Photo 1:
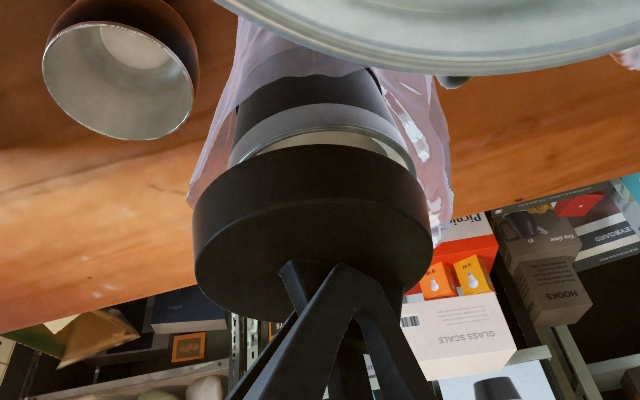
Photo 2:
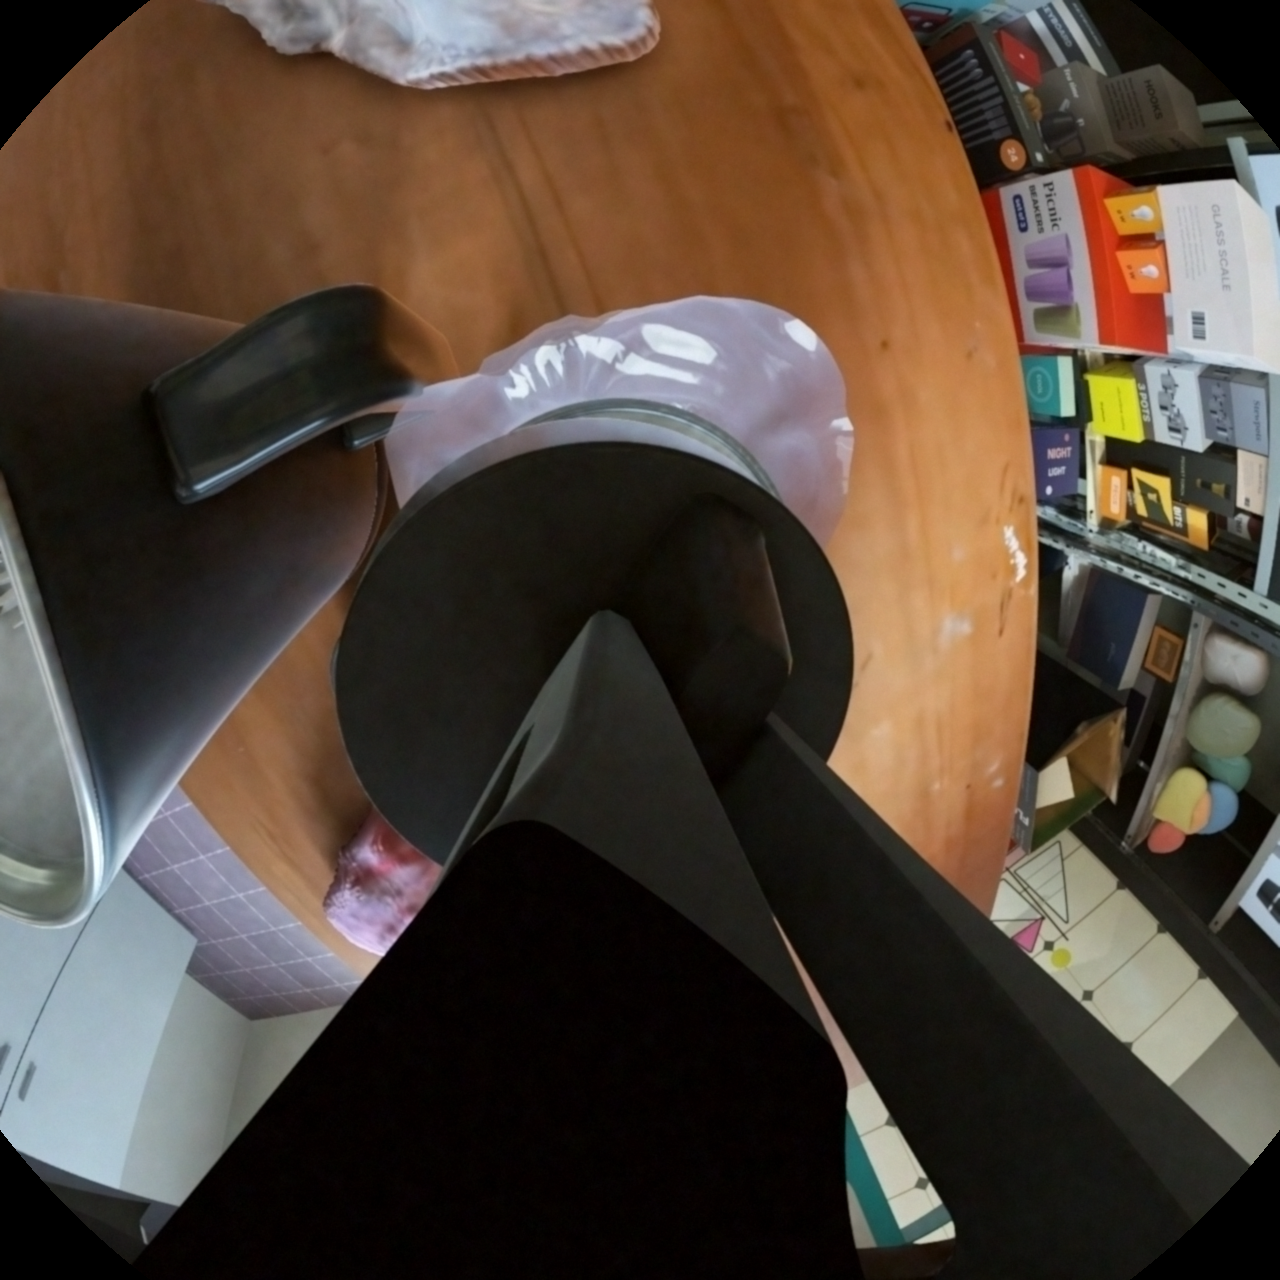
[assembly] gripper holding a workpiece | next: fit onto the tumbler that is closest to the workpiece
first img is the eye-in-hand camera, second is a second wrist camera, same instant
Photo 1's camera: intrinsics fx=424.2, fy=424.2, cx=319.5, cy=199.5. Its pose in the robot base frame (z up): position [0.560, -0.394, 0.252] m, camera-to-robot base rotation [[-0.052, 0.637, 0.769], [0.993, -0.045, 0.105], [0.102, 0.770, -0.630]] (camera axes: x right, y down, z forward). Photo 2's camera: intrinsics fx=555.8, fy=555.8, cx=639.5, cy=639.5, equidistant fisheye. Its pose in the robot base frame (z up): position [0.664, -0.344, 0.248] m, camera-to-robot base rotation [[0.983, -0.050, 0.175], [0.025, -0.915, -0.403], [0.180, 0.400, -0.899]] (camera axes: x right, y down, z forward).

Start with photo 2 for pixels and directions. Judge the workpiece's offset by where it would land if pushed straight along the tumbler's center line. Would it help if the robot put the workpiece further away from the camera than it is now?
No

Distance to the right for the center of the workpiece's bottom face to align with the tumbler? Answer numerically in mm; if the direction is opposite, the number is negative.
8
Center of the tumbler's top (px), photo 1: (322, 200)
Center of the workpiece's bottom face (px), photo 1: (311, 228)
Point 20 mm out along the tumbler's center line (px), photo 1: (328, 246)
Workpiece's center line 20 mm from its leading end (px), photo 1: (317, 283)
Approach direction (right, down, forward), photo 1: [-0.10, -0.77, 0.63]
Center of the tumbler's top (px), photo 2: (621, 595)
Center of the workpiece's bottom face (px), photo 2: (593, 668)
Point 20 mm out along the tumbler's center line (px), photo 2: (641, 640)
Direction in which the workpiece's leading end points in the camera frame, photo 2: [-0.18, -0.40, 0.90]
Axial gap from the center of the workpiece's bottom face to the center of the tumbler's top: 17 mm
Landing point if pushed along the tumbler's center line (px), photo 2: (583, 626)
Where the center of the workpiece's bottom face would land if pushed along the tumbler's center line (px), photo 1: (307, 189)
